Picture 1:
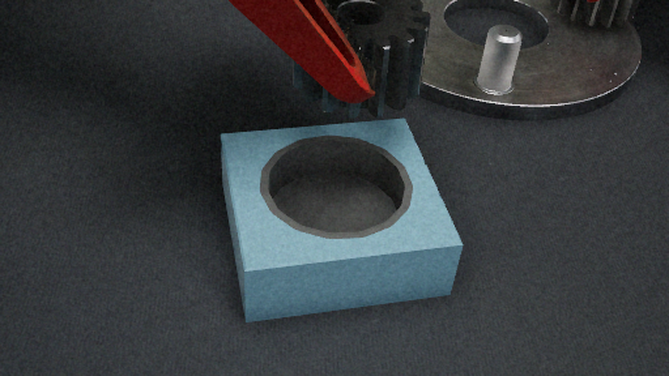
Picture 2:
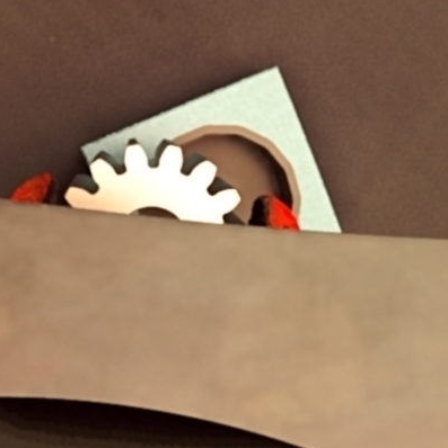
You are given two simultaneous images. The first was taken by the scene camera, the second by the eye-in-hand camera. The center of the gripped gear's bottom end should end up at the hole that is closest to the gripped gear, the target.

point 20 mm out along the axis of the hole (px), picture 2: (233,218)
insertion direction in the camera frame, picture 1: [-0.06, 0.73, 0.68]
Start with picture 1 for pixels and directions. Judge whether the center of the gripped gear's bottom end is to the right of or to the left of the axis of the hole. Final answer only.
right
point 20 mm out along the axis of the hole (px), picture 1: (340,136)
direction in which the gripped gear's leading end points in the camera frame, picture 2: [-0.09, -0.03, 1.00]
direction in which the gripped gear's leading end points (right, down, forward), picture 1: [-0.05, 0.74, 0.67]
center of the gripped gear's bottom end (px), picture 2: (147,219)
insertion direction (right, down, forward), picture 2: [-0.10, -0.01, 1.00]
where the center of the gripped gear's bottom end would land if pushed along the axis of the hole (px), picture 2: (143,205)
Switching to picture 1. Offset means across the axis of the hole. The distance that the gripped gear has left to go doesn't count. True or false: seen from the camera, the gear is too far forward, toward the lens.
False
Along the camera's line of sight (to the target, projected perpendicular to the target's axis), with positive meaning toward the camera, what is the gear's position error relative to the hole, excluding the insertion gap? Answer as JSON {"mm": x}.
{"mm": -23.0}
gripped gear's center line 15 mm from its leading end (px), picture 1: (359,40)
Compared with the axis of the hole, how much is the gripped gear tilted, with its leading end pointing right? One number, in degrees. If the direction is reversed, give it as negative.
1
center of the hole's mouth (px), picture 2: (221,207)
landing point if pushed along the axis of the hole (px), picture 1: (350,140)
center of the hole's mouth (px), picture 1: (336,183)
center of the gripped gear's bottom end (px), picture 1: (356,80)
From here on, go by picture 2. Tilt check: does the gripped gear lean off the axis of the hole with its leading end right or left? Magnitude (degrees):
right, 1°
